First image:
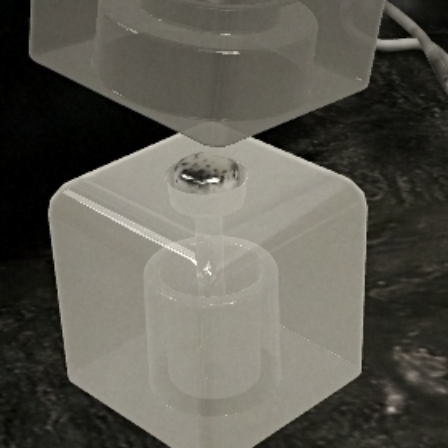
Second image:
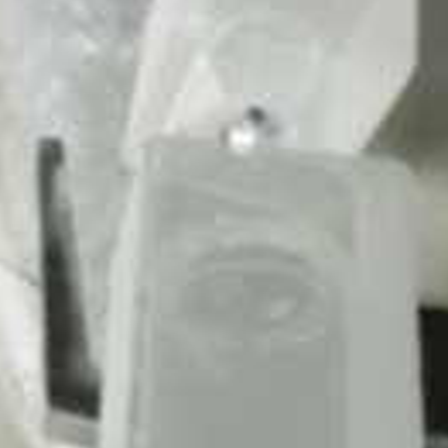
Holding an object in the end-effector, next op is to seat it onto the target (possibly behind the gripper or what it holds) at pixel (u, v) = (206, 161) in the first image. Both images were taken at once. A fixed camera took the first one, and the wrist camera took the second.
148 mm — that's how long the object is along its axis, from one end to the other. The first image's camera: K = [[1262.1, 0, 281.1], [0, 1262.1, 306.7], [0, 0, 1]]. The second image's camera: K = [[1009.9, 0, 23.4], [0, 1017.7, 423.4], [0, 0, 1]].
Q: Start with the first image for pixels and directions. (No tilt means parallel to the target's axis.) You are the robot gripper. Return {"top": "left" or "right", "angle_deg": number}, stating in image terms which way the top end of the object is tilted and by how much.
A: {"top": "right", "angle_deg": 8}

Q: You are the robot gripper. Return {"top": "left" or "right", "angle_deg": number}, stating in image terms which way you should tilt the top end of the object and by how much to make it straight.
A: {"top": "left", "angle_deg": 8}
